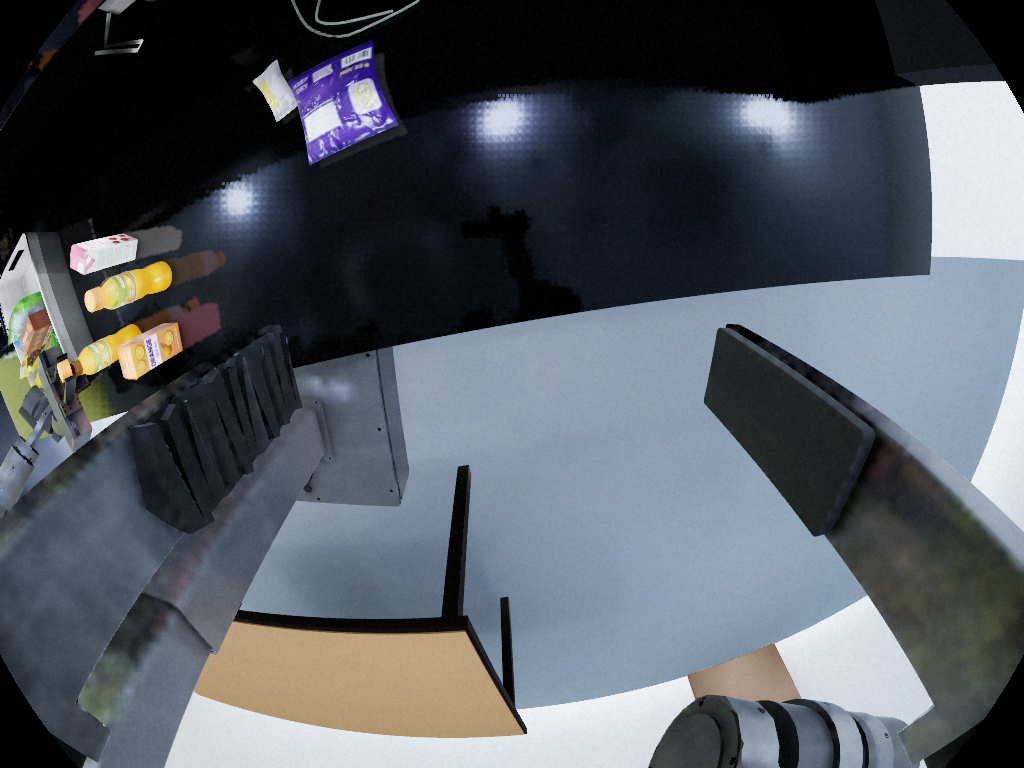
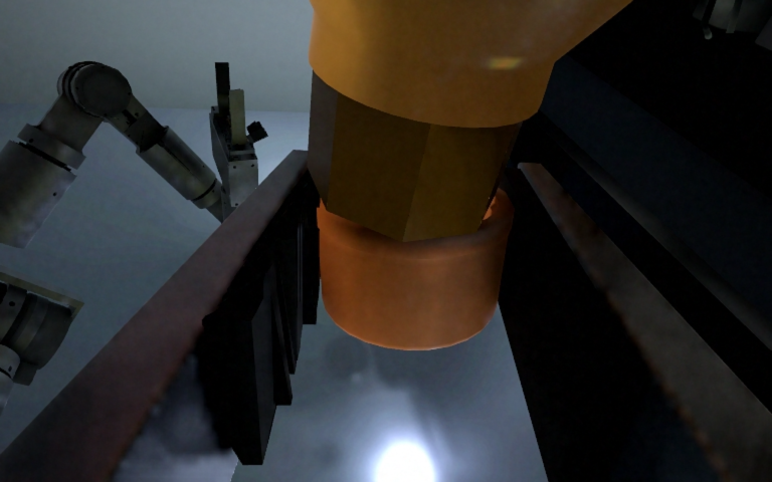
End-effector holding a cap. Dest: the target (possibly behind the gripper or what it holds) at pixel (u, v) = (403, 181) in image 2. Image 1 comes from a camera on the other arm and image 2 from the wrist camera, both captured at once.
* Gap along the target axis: 7 mm
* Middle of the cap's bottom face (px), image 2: [413, 196]
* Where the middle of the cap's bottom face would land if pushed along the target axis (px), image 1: [72, 366]
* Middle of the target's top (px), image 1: [72, 370]
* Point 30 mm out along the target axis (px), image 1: [59, 378]
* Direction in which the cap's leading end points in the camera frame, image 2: [0.02, -0.91, -0.42]
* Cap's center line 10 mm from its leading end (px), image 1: [64, 371]
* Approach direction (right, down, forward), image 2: [0.16, -0.75, -0.64]
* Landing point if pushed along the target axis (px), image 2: [422, 157]
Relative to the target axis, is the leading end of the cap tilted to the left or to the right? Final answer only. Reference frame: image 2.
Left
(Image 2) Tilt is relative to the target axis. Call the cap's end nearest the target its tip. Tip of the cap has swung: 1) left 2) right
1
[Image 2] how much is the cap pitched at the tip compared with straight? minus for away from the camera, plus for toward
-14.4°
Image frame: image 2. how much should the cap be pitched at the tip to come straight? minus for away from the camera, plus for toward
+14.4°
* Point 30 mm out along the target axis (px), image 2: [371, 321]
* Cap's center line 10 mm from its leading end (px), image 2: [410, 253]
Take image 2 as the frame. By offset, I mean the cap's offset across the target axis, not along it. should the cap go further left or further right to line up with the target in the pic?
further left
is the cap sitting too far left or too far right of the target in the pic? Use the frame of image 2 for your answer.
too far right
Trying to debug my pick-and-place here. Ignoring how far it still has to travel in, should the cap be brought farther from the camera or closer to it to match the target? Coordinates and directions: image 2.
Closer
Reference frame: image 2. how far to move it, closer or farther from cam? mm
closer, 7 mm
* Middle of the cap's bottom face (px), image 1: [69, 368]
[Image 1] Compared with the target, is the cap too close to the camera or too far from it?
Too close
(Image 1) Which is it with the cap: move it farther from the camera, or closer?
Move it farther from the camera, 6 mm.
